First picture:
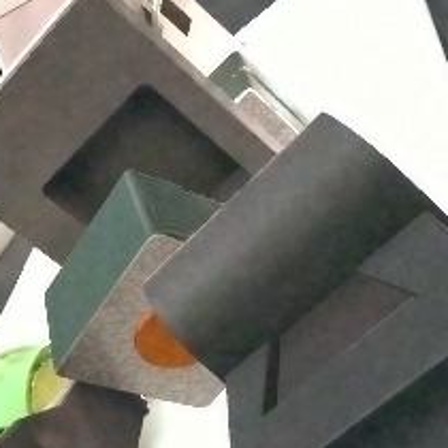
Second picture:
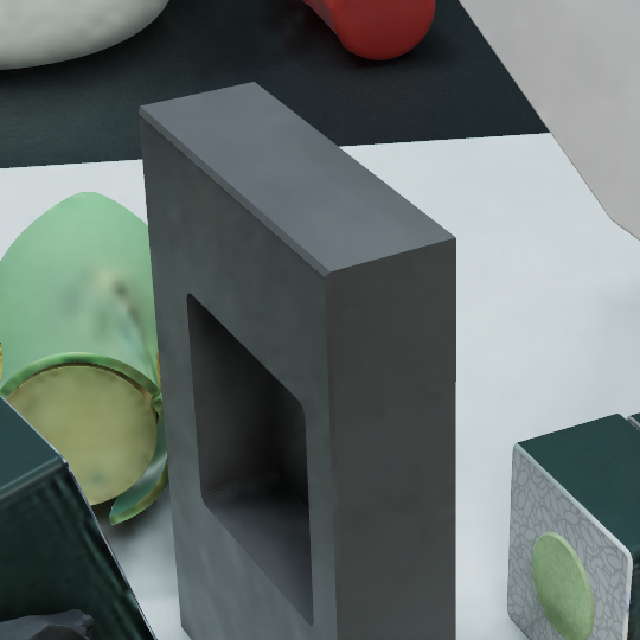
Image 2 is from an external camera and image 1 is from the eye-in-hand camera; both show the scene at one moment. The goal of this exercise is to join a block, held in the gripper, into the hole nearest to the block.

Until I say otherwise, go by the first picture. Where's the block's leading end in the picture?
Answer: [154, 256]
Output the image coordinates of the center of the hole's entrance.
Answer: [147, 185]
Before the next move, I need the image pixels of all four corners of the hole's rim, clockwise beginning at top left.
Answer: [143, 80], [258, 180], [151, 278], [38, 190]
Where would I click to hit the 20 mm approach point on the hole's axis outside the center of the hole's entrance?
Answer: [151, 225]
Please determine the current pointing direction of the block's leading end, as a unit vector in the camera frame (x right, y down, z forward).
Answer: [-0.19, -0.52, 0.83]
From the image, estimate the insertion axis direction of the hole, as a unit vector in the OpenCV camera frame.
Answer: [0.02, -0.39, 0.92]
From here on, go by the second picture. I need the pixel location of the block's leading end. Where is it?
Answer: [82, 517]
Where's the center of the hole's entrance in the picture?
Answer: [249, 457]
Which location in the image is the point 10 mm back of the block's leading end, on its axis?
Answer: [19, 554]
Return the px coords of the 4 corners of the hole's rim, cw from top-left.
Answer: [185, 288], [304, 406], [314, 630], [201, 500]
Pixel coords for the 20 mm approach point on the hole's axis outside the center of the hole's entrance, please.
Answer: [119, 498]
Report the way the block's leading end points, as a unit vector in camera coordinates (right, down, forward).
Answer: [0.79, -0.48, 0.38]
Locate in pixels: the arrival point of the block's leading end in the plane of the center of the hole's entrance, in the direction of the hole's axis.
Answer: [240, 467]
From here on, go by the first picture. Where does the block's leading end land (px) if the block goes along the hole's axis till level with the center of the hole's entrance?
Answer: [149, 203]
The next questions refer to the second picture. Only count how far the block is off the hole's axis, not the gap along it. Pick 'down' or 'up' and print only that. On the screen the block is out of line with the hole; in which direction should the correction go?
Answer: up
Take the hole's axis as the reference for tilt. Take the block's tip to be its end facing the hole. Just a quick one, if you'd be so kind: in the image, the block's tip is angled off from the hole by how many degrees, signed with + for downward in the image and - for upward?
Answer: -13°
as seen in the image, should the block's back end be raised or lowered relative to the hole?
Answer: it should be raised.
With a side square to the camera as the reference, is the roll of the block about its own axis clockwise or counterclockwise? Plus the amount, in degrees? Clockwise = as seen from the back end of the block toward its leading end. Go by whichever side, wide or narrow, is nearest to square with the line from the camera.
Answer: 26 degrees clockwise
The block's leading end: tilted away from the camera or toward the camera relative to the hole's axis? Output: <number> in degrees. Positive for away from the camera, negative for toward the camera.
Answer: -8
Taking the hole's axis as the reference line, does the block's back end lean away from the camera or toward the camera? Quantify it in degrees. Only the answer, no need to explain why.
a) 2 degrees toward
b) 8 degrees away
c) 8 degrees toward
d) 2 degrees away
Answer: b
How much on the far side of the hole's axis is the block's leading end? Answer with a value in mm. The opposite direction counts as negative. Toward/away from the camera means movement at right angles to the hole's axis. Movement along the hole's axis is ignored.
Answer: 5
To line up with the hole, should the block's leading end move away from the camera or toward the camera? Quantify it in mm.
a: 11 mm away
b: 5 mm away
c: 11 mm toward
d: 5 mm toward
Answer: d
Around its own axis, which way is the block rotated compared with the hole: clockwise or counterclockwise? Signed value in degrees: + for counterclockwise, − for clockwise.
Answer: 12
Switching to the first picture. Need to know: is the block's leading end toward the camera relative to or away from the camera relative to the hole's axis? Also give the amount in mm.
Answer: 5 mm away
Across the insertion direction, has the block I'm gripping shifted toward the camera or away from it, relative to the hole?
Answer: It has shifted away from the camera.
